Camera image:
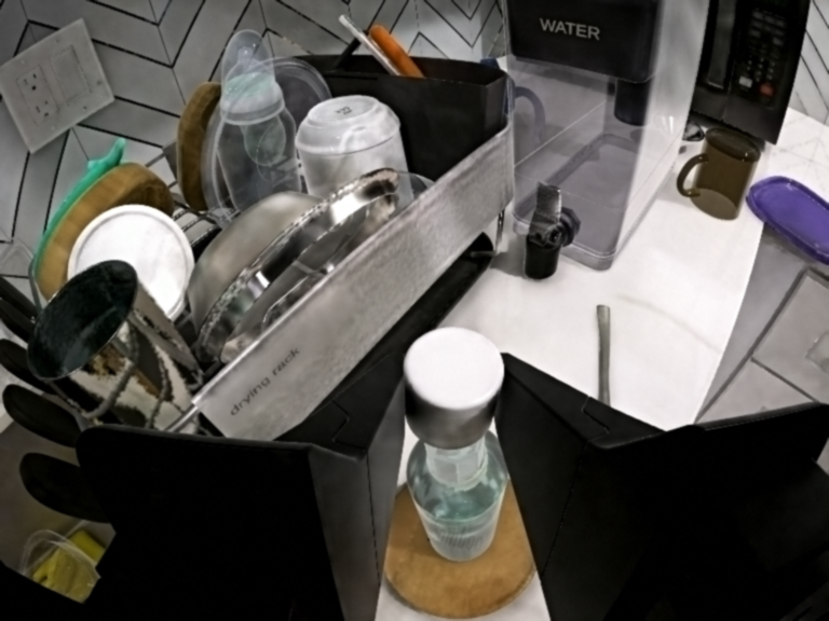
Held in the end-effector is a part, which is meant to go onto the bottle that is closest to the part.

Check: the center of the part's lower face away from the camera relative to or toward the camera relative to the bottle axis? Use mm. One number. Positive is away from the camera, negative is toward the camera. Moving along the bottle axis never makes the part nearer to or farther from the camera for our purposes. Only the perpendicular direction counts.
+0.1
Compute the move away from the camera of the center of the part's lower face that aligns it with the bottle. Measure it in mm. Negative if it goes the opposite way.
-0.1
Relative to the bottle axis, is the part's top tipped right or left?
right
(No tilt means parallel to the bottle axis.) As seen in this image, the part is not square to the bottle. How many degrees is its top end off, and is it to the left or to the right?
6 degrees, to the right
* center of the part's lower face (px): [449, 410]
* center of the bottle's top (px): [454, 436]
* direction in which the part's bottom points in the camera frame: [0.01, 0.68, 0.73]
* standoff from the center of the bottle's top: 16.1 mm
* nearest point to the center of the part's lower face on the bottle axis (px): [452, 410]
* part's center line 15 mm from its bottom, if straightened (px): [446, 379]
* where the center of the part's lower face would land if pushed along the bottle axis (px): [451, 435]
